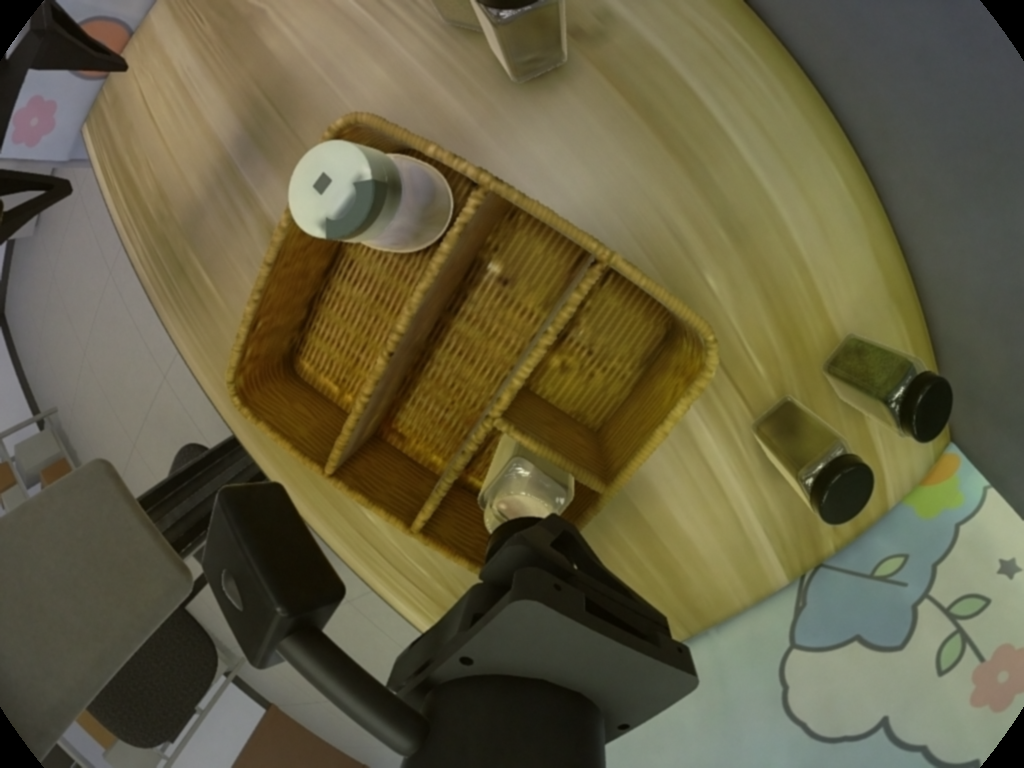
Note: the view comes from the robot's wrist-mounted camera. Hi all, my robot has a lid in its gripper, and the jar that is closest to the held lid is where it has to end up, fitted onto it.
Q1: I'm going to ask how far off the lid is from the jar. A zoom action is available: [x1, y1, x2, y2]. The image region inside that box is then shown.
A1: [400, 420, 600, 620]
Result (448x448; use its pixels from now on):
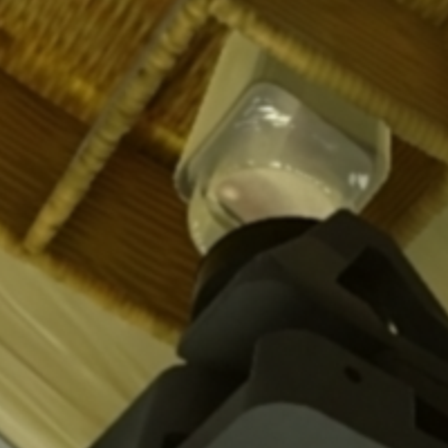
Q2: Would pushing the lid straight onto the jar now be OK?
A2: Not yet. Tilt the lid's rear end 4 degrees to the left, pivoting on its leading end. Move the lid 7.7 mm to the left and 7.6 mm toward the viewer. Then guide it straight on.
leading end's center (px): (292, 292)
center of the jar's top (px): (269, 228)
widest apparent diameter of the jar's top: 164 px
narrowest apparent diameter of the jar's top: 129 px
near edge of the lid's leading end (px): (307, 215)
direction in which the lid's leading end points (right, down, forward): [0.07, -0.31, 0.95]
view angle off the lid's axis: 41 degrees
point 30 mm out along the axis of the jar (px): (251, 314)
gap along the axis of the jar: 12.0 mm
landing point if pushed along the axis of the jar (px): (297, 259)
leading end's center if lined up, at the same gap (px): (262, 260)
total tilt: 4 degrees
